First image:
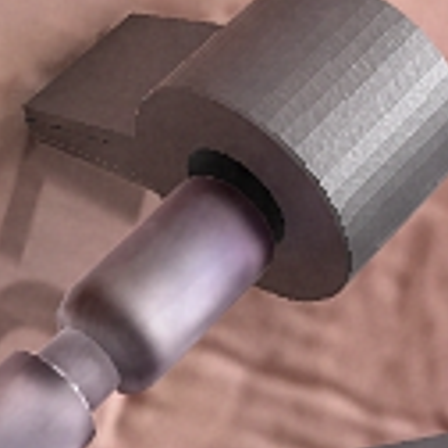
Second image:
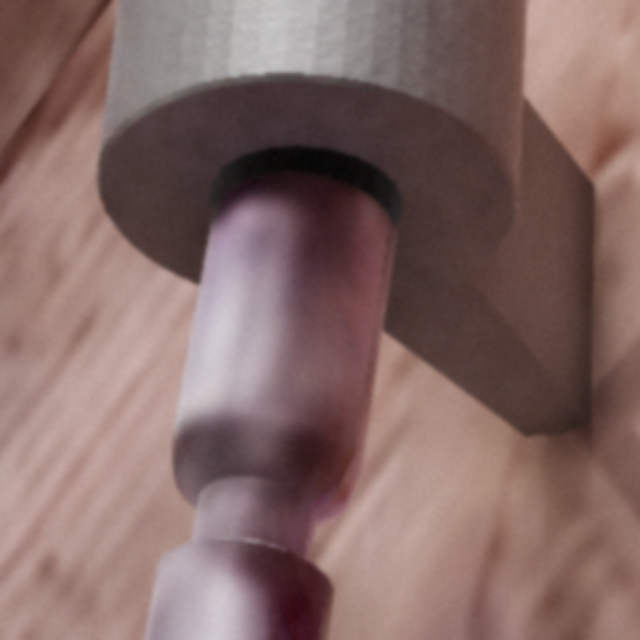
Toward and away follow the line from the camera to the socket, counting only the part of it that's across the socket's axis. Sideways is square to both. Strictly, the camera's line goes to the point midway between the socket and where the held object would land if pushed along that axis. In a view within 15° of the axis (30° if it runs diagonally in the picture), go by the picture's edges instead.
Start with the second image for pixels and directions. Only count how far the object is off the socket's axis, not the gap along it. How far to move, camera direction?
1.8 mm away from the camera.

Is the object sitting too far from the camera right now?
No

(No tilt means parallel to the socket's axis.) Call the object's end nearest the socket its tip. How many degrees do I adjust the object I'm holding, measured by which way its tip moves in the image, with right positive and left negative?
-4°

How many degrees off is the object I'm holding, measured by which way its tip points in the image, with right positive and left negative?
4°

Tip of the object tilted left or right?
Right
